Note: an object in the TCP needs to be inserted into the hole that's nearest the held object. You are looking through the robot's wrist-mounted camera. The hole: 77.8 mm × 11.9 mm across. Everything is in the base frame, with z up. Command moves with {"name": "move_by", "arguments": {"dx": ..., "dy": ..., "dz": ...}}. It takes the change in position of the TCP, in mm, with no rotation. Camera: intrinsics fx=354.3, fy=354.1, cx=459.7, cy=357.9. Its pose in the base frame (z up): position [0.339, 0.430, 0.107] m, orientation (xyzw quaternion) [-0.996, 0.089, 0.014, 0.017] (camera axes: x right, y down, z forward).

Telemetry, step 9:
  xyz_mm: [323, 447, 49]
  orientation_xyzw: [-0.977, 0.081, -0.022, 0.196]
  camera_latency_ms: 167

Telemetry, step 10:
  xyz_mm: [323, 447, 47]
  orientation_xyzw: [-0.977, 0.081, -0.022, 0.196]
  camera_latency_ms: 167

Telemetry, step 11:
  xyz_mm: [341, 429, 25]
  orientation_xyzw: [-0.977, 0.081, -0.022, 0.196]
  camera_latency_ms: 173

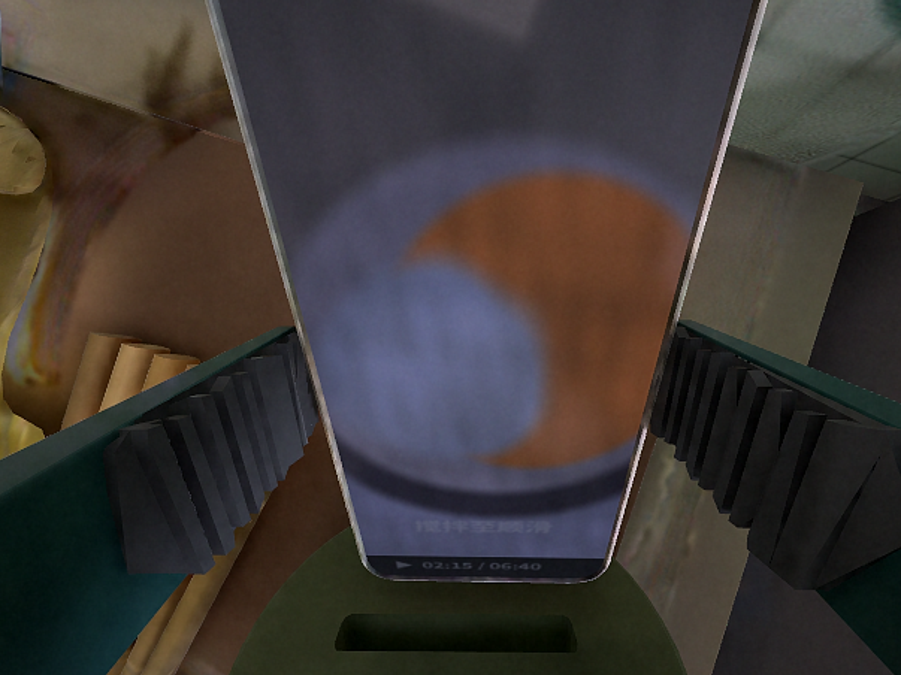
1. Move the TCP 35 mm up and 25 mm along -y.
{"name": "move_by", "arguments": {"dx": 0, "dy": -25, "dz": 35}}

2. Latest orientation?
[-0.977, 0.081, -0.022, 0.196]

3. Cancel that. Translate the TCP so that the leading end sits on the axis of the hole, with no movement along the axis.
{"name": "move_by", "arguments": {"dx": -10, "dy": -1, "dz": 7}}
